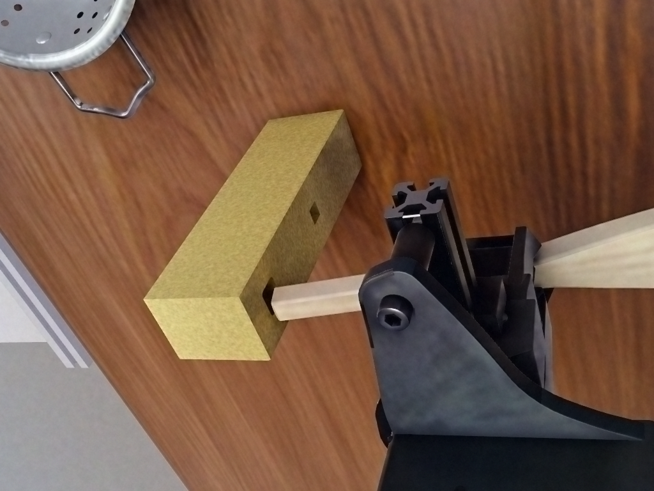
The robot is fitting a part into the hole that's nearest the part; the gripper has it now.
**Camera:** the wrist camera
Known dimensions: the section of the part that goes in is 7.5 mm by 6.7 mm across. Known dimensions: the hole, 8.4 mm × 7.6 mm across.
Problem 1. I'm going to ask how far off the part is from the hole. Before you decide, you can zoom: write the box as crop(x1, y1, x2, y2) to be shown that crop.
crop(230, 230, 340, 340)
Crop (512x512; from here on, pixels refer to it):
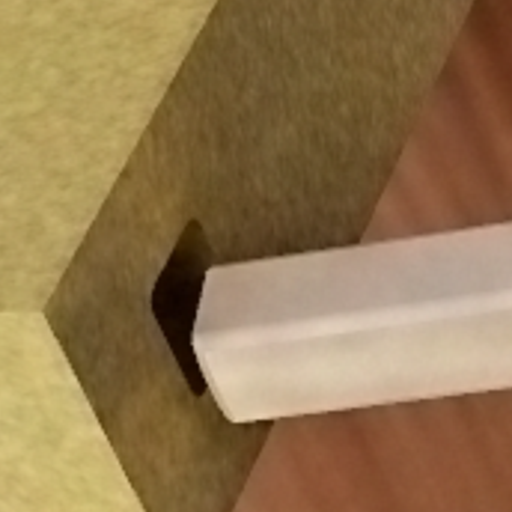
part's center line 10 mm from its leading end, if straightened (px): [365, 342]
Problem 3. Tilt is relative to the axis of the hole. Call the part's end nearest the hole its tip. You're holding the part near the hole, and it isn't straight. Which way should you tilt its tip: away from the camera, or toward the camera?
away
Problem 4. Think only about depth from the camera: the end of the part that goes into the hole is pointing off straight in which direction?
Toward the camera
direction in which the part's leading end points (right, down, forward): [-0.94, 0.14, 0.30]
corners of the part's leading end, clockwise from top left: [199, 261], [243, 346], [224, 430], [178, 344]
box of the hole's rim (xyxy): [146, 210, 242, 405]
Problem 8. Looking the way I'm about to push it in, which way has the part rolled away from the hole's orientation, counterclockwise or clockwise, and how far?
Counterclockwise, 5°.
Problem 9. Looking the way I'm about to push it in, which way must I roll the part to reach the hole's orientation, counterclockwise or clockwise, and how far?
Clockwise, 5°.
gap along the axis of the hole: 0.8 mm
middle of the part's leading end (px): [211, 345]
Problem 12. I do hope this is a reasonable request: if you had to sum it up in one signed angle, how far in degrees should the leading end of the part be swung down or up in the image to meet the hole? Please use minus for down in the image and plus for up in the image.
+6°
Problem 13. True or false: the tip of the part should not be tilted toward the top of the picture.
False
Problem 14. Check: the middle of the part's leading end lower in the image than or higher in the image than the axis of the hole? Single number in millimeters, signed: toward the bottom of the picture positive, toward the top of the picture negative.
+2.2
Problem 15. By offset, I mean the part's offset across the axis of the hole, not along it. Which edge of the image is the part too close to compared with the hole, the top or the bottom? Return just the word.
bottom
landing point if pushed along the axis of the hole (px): [199, 346]
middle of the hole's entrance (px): [195, 307]
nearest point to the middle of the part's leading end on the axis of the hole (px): [207, 307]
